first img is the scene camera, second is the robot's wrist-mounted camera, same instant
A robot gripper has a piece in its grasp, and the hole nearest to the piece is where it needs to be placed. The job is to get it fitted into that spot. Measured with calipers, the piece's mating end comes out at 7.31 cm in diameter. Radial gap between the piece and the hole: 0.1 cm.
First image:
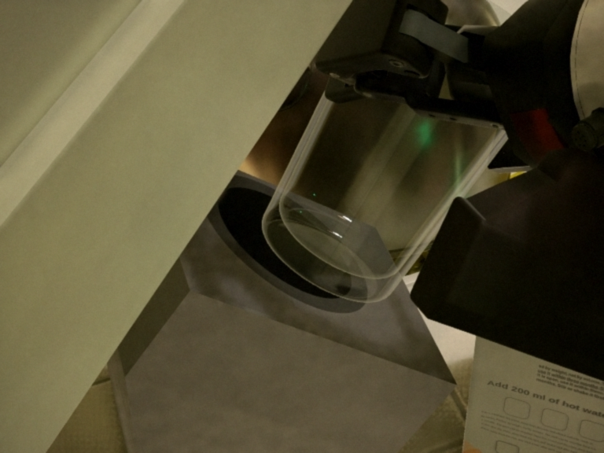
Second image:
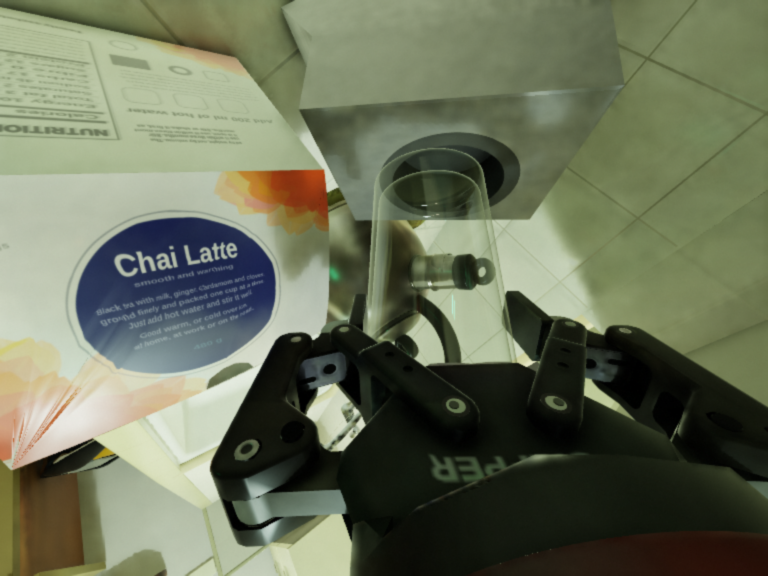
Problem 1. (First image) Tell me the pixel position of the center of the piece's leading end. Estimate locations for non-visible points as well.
(324, 259)
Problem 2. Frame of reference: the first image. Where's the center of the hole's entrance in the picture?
(285, 241)
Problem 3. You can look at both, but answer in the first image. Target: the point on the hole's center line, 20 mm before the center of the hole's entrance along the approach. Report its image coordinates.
(310, 210)
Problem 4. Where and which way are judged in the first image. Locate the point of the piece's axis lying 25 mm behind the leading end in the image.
(350, 216)
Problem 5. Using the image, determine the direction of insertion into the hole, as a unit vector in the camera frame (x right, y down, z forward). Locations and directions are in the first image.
[-0.57, 0.73, 0.39]
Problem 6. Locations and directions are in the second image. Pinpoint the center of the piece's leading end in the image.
(427, 180)
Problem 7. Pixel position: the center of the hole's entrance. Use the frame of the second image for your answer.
(446, 184)
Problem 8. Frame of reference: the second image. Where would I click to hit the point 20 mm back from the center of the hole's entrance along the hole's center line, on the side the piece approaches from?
(445, 210)
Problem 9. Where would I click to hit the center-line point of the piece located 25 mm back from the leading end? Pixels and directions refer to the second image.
(429, 216)
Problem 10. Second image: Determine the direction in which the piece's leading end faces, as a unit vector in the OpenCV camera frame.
[-0.02, -0.98, 0.19]
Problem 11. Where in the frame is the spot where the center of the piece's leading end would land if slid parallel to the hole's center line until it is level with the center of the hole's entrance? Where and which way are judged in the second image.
(427, 171)
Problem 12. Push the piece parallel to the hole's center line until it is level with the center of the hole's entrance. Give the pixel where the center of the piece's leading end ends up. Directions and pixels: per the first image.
(316, 269)
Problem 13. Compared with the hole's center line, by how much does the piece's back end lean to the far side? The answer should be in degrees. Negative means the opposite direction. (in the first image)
0
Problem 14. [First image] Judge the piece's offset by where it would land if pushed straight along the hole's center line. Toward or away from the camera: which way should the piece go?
Away from the camera
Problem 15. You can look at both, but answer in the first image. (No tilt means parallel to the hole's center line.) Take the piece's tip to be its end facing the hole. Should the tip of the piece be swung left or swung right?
It should be swung left.
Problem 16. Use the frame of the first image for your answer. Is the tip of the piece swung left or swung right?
It's swung right.
